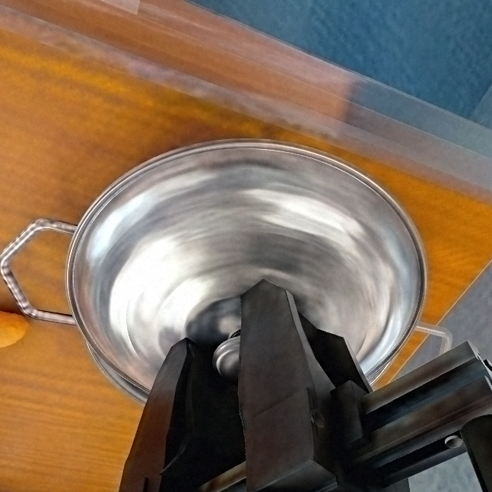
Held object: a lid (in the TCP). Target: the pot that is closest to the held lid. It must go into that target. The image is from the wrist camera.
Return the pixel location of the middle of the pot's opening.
[246, 336]
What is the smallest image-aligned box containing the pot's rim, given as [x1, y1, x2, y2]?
[85, 199, 405, 427]
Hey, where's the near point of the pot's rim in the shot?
[243, 198]
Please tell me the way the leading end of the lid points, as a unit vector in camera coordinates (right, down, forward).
[-0.01, -0.66, 0.75]
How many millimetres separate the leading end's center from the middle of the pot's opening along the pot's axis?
5 mm
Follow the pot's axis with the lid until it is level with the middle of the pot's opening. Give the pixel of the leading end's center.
[248, 288]
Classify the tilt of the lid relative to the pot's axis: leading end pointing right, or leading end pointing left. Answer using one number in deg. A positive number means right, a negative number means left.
1.2
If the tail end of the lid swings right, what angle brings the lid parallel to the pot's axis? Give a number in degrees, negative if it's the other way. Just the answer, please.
1.2
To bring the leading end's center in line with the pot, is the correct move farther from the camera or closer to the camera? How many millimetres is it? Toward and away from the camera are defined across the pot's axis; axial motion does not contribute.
20 mm farther
